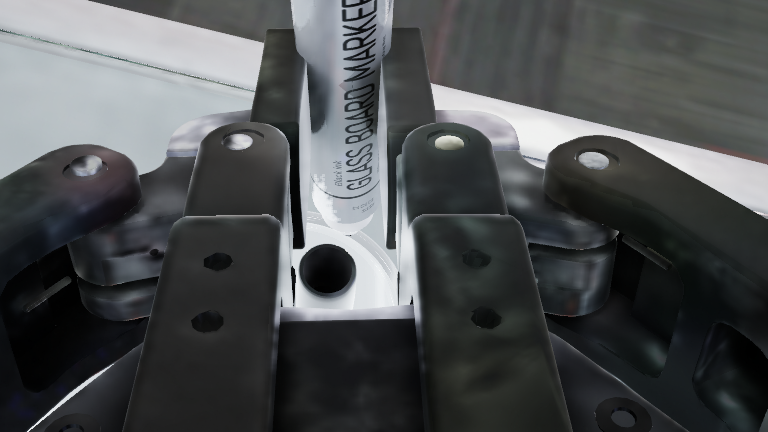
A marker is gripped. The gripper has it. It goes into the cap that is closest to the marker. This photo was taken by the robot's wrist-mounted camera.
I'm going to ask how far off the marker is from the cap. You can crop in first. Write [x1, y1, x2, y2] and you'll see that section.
[250, 160, 420, 330]
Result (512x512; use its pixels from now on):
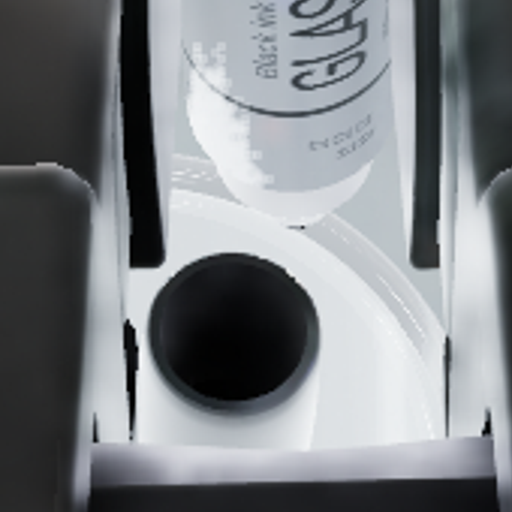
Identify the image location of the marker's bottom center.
x=295, y=220
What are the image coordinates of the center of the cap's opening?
x=233, y=331
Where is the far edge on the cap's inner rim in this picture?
x=243, y=263
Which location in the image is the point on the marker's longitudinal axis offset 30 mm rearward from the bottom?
x=291, y=60
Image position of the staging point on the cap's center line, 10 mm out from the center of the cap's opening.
x=238, y=292
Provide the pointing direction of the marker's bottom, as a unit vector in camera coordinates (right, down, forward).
[-0.03, 0.40, 0.92]
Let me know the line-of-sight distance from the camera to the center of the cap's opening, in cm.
25.0 cm
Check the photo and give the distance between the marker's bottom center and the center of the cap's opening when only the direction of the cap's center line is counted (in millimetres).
27.6 mm
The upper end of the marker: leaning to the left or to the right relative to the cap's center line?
left
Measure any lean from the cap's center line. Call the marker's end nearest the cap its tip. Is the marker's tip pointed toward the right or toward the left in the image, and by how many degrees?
Toward the right, 4.0°
